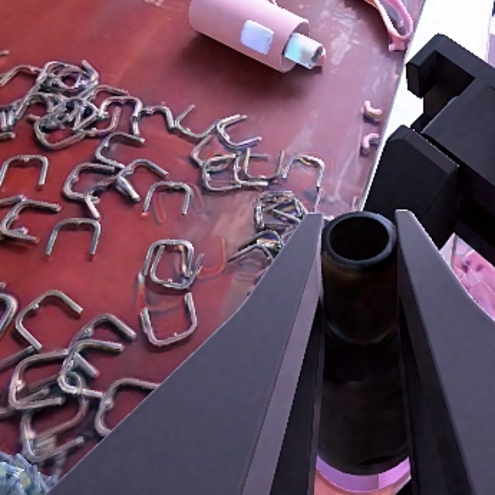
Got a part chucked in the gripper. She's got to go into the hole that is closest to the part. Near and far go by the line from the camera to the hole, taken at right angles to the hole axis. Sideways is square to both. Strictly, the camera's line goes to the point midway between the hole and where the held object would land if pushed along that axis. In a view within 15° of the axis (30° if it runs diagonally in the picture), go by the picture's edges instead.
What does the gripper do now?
Swing the part's rear end 15 degrees right and 8 degrees toward the camera, pivoting on its leading end. Then slide it straight in.
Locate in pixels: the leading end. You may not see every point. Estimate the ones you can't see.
[364, 410]
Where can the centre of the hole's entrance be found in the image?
[362, 417]
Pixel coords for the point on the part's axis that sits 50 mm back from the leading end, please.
[359, 248]
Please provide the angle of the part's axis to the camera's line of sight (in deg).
30 degrees
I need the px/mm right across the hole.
4.6
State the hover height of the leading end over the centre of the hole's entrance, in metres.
0.0051 m
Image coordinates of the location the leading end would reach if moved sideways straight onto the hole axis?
[366, 410]
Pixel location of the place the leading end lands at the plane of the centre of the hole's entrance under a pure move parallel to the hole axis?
[361, 416]
